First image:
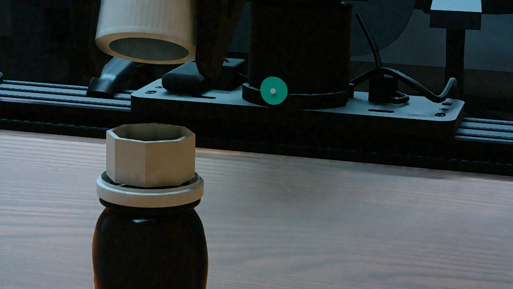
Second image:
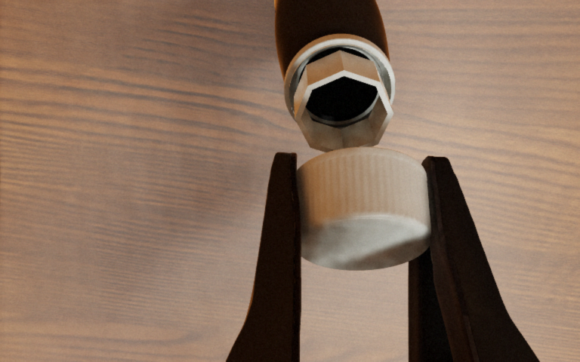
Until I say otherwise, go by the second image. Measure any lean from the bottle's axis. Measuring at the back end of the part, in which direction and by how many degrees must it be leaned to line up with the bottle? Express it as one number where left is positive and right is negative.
-6°
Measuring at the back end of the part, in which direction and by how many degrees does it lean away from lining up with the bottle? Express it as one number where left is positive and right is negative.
+6°
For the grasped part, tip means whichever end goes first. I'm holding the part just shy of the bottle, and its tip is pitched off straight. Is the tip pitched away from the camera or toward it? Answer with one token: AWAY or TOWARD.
TOWARD
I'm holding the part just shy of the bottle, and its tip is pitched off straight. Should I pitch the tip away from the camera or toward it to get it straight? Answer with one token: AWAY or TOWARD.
AWAY
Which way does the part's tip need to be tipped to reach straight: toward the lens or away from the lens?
Away from the lens, by 25°.
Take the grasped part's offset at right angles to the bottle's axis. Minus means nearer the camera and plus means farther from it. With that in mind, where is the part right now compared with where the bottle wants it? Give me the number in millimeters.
+5.0 mm
